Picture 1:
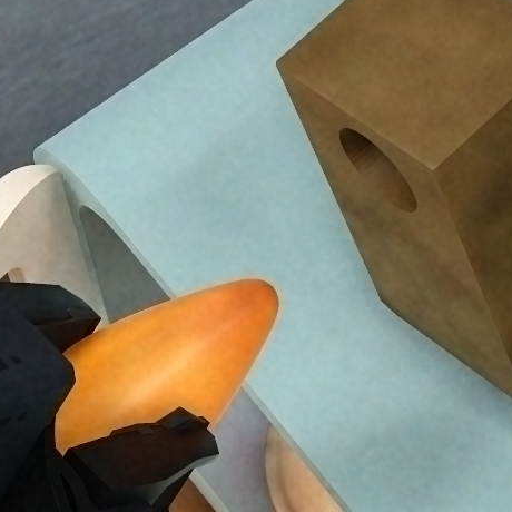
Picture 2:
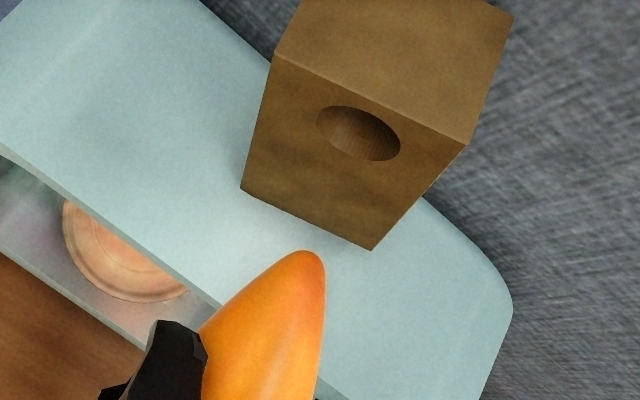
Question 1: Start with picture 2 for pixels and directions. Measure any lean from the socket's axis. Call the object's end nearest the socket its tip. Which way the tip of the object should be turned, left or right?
It should be turned to the left.

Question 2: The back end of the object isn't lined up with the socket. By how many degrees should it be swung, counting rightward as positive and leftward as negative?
+4.1°

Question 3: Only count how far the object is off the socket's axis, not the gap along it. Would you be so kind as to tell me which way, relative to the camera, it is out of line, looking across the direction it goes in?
Away from the camera

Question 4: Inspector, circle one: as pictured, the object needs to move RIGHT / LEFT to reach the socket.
Left

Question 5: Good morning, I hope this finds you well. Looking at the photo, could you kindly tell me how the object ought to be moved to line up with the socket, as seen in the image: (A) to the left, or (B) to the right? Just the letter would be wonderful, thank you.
A
